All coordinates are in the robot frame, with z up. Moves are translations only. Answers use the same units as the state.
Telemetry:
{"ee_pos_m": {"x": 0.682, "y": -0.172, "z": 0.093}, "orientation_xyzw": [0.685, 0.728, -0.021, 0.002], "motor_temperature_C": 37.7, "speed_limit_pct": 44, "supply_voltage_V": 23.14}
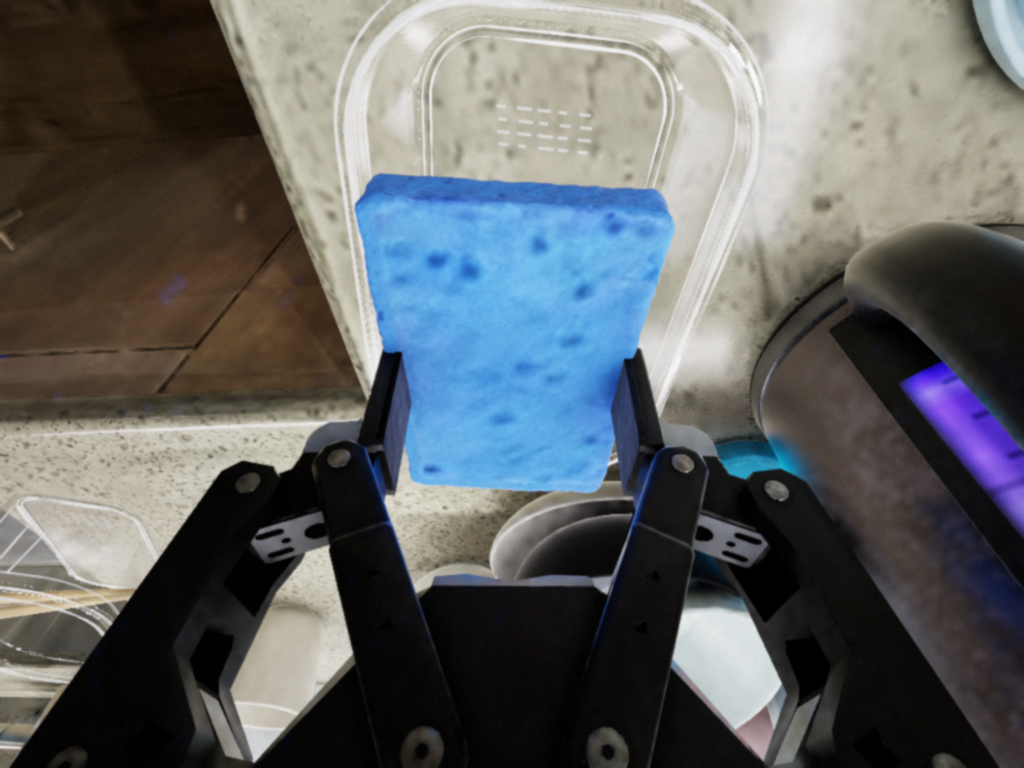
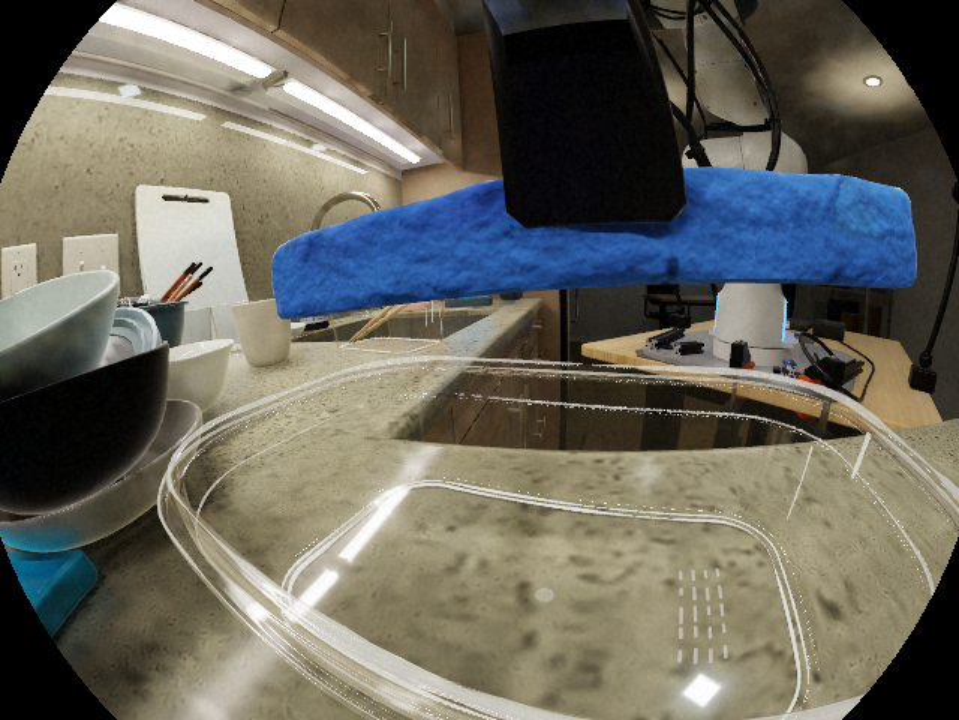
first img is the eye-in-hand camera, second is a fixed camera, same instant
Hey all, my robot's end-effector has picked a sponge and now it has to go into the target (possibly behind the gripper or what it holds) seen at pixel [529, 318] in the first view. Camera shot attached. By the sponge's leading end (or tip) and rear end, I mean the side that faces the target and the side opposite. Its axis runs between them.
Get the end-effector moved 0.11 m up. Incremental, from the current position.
{"x": 0.000, "y": 0.000, "z": 0.110}
